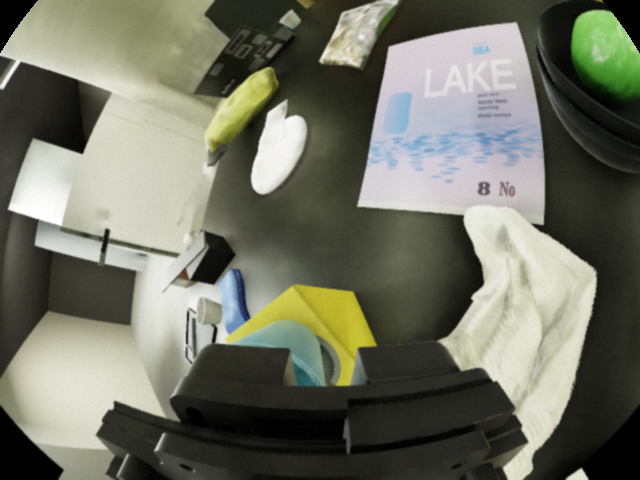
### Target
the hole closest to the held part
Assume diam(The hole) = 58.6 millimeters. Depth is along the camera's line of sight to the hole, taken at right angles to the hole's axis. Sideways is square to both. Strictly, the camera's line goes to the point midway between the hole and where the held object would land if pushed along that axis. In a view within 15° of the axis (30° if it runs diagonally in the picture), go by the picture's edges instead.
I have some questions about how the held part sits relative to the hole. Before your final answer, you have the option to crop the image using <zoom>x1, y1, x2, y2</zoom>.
<zoom>220, 240, 390, 410</zoom>
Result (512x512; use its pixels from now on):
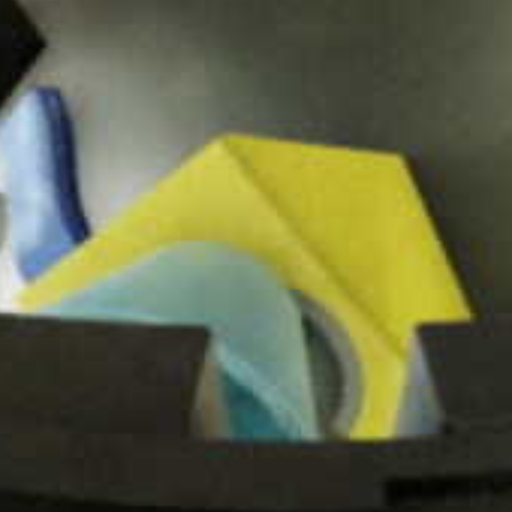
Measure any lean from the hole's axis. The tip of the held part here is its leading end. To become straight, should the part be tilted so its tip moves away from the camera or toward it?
It should be tilted so its tip moves away from the camera.
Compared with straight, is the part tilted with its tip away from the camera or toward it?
It's tilted with its tip toward the camera.
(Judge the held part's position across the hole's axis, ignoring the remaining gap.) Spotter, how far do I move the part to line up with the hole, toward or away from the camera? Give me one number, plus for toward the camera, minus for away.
-14 mm
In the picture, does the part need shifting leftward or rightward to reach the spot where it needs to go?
It needs shifting rightward.
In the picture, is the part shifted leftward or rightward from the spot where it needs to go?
It's shifted leftward.
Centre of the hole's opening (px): (243, 387)
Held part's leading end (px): (207, 328)
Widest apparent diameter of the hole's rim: 199 px
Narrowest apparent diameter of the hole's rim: 173 px
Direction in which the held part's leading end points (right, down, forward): [0.10, 0.00, 1.00]
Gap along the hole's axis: 3 mm
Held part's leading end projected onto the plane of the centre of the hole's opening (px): (209, 325)
